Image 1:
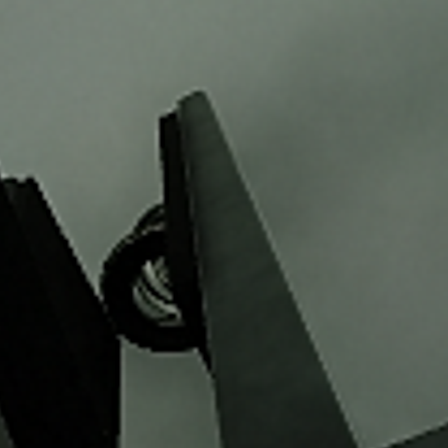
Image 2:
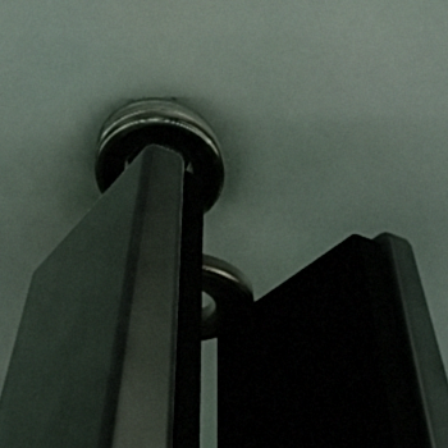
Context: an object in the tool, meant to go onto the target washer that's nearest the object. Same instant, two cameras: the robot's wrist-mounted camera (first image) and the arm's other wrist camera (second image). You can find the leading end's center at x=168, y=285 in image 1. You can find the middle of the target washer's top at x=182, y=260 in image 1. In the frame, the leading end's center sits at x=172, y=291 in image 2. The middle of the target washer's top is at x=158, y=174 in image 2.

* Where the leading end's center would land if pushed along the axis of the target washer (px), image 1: x=208, y=251
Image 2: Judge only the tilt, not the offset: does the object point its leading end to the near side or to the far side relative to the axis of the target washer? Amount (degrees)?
Near side, 20.5 deg
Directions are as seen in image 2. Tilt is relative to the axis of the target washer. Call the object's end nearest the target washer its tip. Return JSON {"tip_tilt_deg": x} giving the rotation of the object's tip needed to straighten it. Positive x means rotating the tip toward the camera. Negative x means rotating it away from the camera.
{"tip_tilt_deg": -20.5}
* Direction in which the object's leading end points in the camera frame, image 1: [0.01, -0.33, 0.94]
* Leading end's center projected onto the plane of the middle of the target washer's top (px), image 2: x=185, y=190
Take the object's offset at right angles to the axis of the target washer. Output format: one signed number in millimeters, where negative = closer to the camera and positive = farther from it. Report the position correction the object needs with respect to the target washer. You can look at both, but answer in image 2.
-1.8
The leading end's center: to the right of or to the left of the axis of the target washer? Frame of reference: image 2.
Right
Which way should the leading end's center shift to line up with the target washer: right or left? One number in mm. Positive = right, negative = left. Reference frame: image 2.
-4.4
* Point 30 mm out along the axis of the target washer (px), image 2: x=127, y=329
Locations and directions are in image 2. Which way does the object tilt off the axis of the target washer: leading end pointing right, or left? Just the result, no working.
Left
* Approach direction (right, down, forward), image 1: [0.33, -0.15, 0.93]
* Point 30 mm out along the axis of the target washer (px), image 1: x=119, y=312
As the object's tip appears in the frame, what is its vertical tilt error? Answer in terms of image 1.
Tip tilted up
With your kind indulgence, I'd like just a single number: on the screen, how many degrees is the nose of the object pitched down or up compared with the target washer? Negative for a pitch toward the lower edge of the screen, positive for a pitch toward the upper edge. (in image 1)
+9.7°
